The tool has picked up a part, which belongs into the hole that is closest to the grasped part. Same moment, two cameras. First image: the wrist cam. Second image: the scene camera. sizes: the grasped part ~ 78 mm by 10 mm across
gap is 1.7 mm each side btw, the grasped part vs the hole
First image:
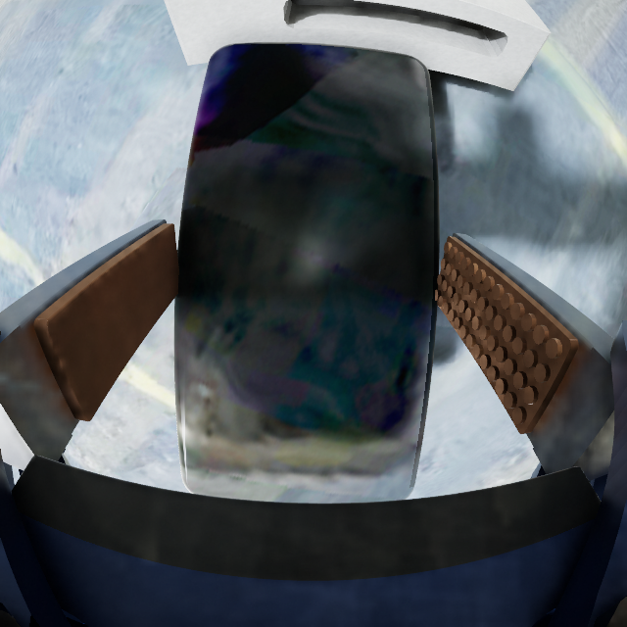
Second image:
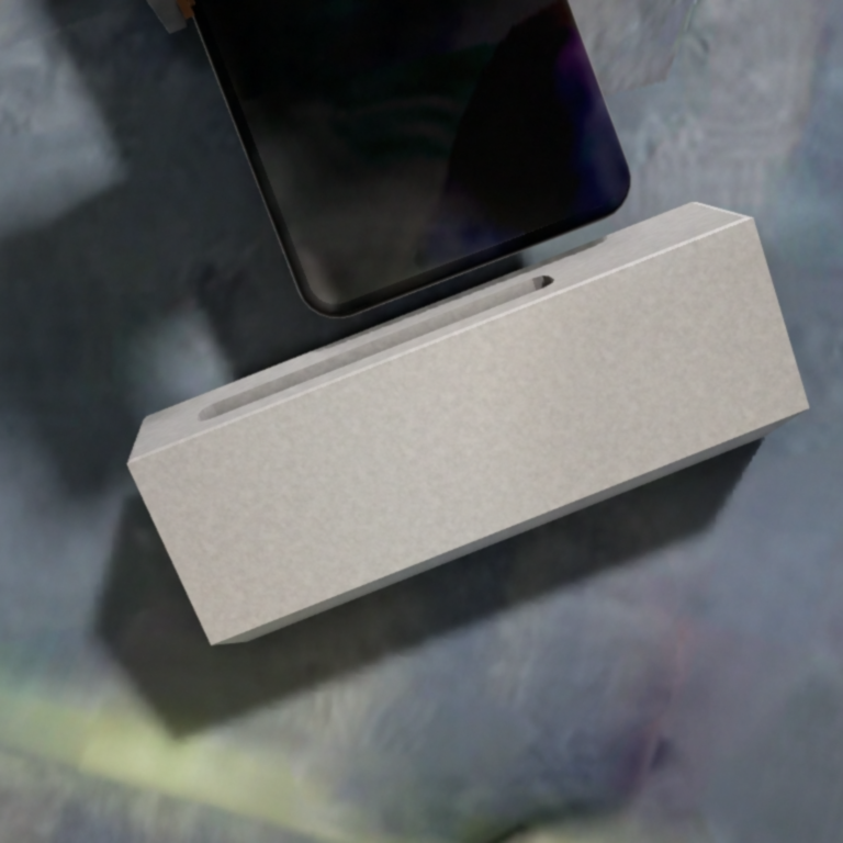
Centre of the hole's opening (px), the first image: x=402, y=21
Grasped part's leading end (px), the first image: x=320, y=48
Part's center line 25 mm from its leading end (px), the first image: x=317, y=100
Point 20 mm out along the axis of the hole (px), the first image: x=410, y=50
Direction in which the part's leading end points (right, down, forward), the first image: [0.05, -1.00, -0.05]
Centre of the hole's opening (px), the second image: x=375, y=347
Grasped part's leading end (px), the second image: x=477, y=268
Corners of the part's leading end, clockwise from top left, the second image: x=329, y=323, x=627, y=210, x=621, y=213, x=332, y=323
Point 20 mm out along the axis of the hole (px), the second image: x=340, y=260
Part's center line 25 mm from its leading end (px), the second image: x=437, y=161
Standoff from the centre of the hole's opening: 5 mm
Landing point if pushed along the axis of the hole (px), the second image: x=485, y=290
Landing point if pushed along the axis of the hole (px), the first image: x=321, y=41
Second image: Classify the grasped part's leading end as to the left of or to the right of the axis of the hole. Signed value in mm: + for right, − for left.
27
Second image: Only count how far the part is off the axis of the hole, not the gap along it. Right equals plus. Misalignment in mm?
27 mm
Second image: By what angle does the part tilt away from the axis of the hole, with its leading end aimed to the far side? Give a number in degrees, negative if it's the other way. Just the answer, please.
-13
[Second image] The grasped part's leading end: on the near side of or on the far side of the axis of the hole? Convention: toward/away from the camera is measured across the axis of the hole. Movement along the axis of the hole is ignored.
Far side
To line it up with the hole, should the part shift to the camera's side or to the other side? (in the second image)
the camera's side
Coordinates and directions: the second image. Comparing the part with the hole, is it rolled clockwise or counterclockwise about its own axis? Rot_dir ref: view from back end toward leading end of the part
Clockwise
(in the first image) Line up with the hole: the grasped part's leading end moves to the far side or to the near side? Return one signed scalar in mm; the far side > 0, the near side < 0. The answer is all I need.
-7
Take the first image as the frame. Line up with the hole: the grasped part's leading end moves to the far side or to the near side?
Near side
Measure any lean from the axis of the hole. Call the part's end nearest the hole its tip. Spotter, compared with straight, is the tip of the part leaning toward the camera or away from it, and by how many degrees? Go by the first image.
Toward the camera, 12°
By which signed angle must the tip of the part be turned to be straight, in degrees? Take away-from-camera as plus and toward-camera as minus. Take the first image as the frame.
+12°
